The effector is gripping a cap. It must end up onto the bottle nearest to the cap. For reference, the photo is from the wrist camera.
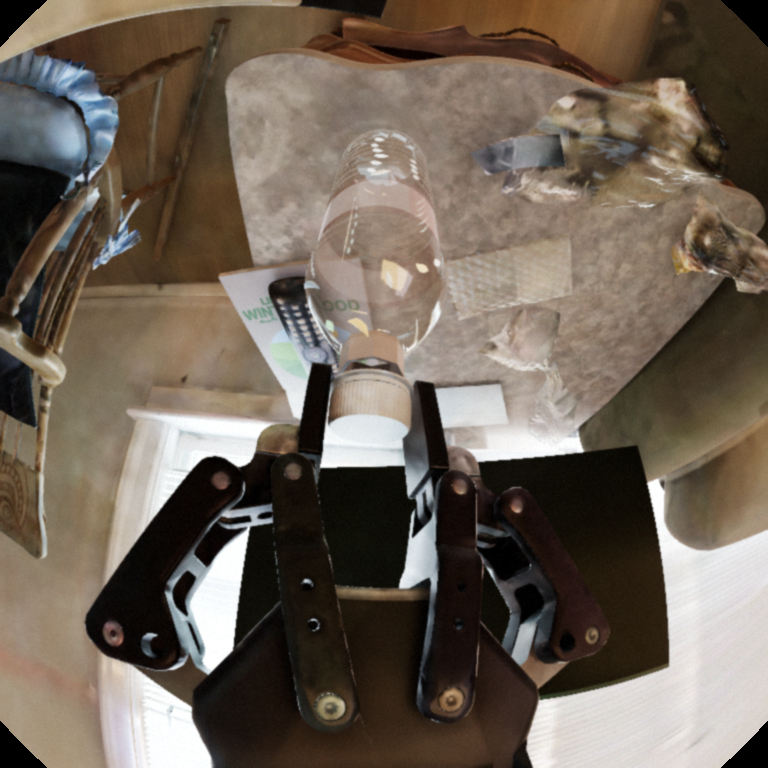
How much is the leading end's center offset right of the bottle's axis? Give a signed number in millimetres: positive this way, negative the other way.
+0.3
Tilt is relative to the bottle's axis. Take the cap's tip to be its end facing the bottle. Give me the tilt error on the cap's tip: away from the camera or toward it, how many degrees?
Toward the camera, 3°
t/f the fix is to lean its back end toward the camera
true
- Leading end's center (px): (371, 390)
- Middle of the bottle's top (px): (371, 375)
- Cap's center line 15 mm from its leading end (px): (368, 428)
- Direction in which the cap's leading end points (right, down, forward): [0.04, -0.87, 0.49]
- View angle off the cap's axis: 62°
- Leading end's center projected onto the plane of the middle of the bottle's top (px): (372, 375)
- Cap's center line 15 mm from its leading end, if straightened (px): (369, 428)
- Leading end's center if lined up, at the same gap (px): (370, 390)
